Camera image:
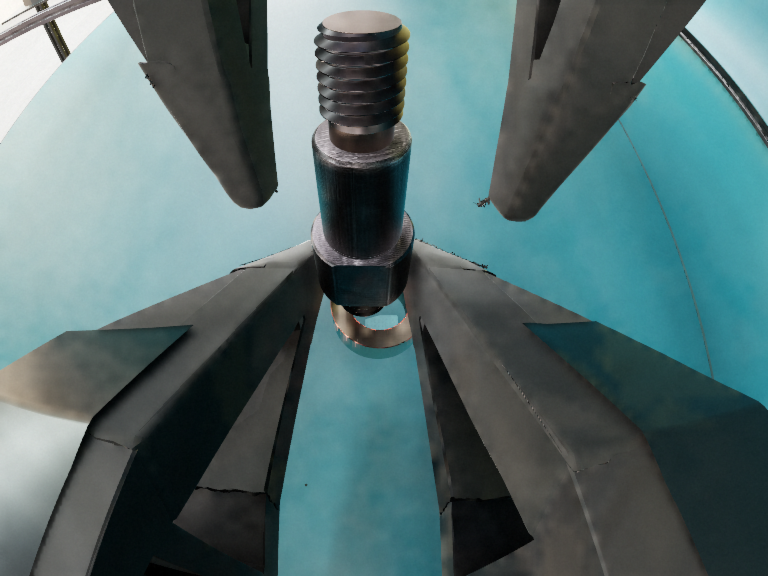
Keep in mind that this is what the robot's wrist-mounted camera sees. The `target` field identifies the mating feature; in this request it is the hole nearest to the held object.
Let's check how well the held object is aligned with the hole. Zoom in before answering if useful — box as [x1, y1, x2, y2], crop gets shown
[270, 190, 460, 380]
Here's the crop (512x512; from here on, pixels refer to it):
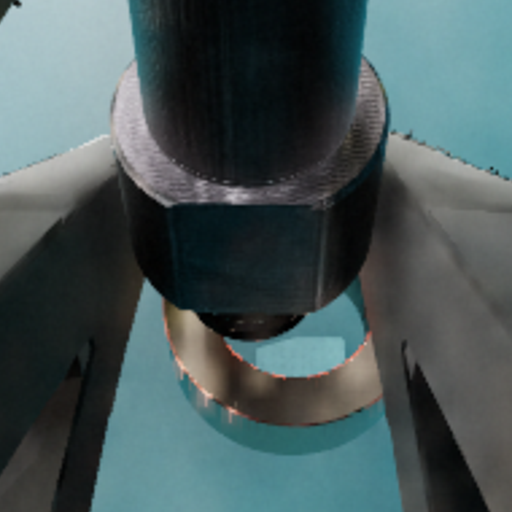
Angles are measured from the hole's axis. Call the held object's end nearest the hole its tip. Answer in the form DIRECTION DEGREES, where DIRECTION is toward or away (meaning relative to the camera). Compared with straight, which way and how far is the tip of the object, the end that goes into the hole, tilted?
toward 6
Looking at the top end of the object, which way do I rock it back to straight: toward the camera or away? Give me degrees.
Toward the camera, 6°
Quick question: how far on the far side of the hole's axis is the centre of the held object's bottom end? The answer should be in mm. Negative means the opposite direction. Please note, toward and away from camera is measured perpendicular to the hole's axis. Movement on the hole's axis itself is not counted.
-0.2
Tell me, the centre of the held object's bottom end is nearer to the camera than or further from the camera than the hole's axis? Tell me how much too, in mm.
Nearer, 0.2 mm
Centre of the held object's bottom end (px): (250, 291)
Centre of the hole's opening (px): (294, 299)
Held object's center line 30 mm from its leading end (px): (246, 71)
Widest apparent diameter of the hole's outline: 161 px
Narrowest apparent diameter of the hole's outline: 149 px
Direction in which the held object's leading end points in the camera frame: [-0.04, 0.52, 0.85]
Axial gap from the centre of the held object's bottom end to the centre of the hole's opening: 2.0 mm
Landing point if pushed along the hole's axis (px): (250, 300)
